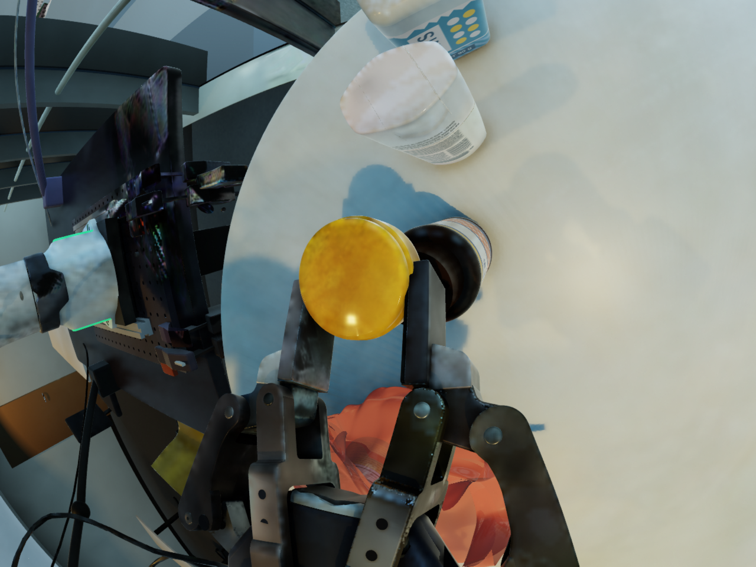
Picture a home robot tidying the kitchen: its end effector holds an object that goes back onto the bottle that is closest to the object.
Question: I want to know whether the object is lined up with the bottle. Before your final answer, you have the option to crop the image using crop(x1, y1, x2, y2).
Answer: crop(310, 160, 500, 350)
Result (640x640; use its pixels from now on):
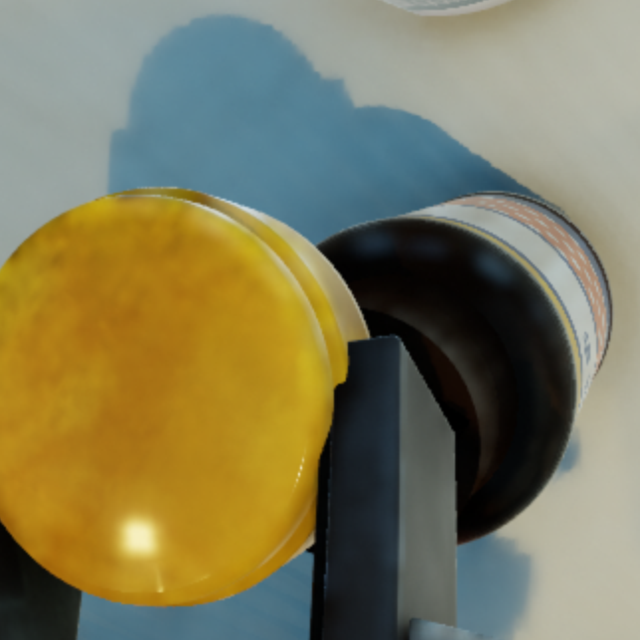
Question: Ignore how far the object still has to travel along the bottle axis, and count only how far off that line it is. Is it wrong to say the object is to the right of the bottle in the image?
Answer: Yes
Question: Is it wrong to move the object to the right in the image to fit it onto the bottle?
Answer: No
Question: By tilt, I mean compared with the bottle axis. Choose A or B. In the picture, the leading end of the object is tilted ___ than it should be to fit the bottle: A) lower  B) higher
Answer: A
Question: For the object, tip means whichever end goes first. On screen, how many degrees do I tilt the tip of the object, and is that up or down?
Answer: 8°, up
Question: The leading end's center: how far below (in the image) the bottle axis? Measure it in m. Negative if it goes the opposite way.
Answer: -0.0087
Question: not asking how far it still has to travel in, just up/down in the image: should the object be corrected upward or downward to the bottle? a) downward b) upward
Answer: a
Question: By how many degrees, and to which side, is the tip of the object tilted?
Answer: 2° to the right
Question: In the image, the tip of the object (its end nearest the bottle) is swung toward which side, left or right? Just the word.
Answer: right
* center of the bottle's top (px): (348, 439)
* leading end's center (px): (194, 392)
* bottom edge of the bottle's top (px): (344, 565)
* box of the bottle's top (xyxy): [224, 305, 481, 564]
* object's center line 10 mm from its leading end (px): (148, 399)
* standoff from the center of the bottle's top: 0.0187 m
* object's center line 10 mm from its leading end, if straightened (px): (151, 415)
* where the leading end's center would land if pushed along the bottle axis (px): (260, 359)
